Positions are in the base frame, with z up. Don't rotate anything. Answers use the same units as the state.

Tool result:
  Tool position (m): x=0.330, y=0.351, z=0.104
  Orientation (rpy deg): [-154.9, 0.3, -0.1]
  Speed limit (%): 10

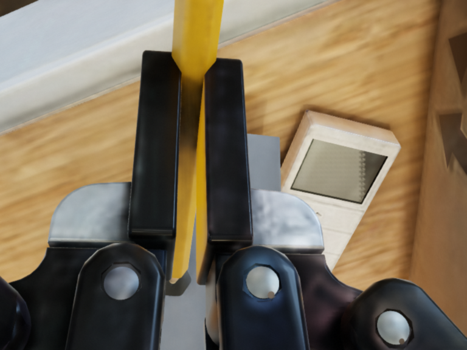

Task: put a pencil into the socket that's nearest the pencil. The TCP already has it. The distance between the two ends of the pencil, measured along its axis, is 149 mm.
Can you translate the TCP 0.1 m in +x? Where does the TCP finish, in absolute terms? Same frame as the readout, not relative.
x=0.430, y=0.351, z=0.104
